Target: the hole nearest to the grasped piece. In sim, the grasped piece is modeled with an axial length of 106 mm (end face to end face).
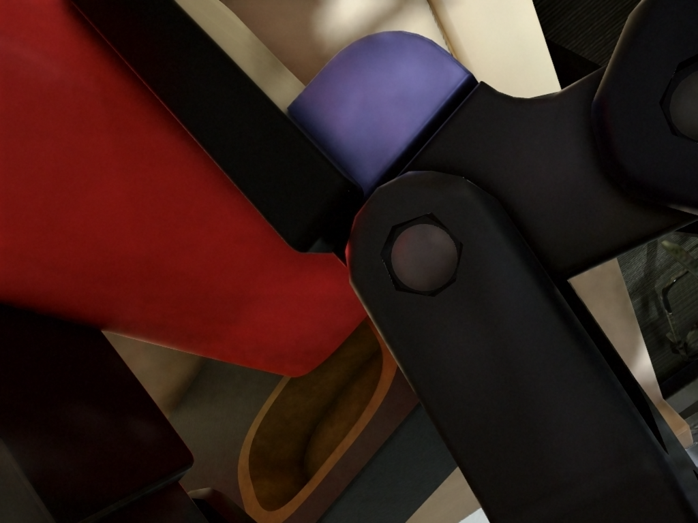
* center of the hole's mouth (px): (309, 414)
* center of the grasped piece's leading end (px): (344, 281)
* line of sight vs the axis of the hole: 53°
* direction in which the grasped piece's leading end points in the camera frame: [0.65, 0.30, 0.70]
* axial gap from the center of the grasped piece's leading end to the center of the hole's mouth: 3.5 mm
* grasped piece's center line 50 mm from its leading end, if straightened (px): (63, 183)
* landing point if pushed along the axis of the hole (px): (358, 286)
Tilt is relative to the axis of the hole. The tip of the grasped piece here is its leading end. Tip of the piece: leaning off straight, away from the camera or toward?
Away
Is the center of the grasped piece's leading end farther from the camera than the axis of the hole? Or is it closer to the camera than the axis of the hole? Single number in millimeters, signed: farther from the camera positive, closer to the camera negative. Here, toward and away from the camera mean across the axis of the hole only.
-5.2
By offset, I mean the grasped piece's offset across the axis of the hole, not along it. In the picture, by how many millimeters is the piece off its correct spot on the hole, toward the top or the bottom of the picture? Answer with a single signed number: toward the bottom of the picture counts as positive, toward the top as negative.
-25.5 mm
